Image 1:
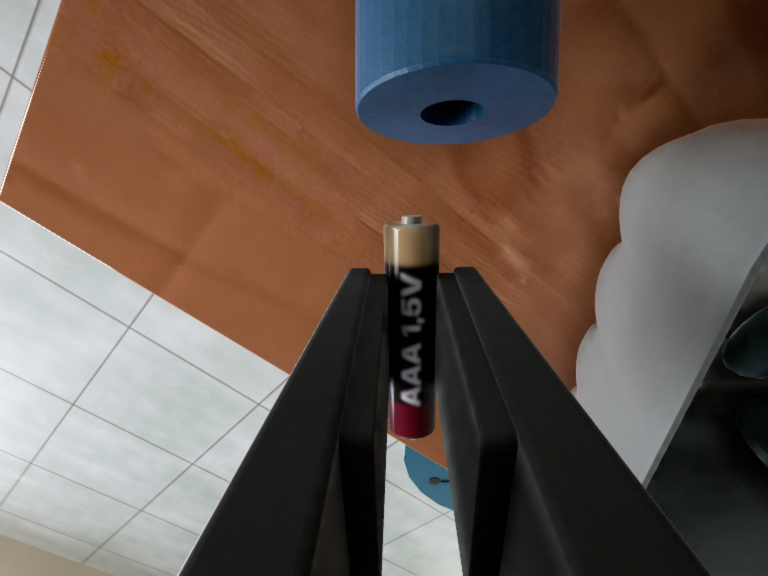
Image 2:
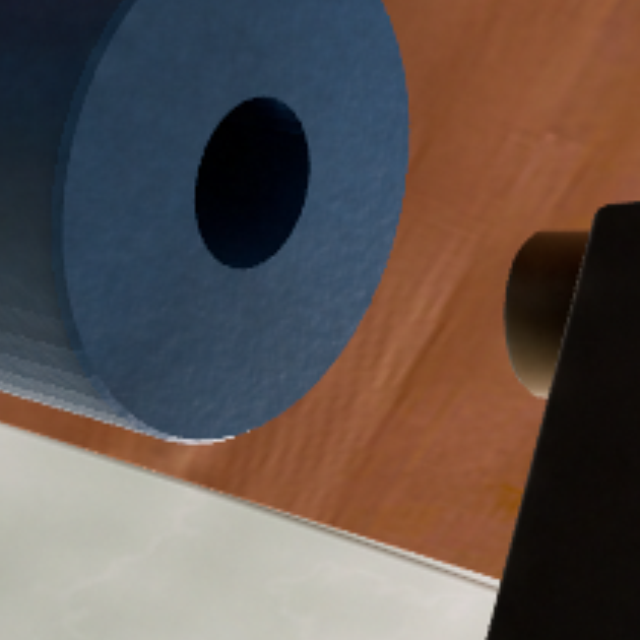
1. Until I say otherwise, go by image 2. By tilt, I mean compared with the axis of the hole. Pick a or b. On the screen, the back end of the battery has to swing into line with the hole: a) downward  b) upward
a

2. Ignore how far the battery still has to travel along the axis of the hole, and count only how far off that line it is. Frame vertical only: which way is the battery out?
Toward the bottom

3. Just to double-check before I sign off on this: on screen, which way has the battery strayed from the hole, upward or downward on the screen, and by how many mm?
Downward, 4.5 mm

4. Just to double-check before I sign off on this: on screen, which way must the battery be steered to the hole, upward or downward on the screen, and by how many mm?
Upward, 4.5 mm

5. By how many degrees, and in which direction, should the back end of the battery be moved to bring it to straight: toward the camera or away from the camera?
7°, toward the camera

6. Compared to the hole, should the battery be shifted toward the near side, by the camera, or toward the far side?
Toward the near side, 5.4 mm.

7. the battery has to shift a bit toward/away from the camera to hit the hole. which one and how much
toward, 5.4 mm

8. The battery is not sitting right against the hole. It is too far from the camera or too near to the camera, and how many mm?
Too far from the camera, by 5.4 mm.
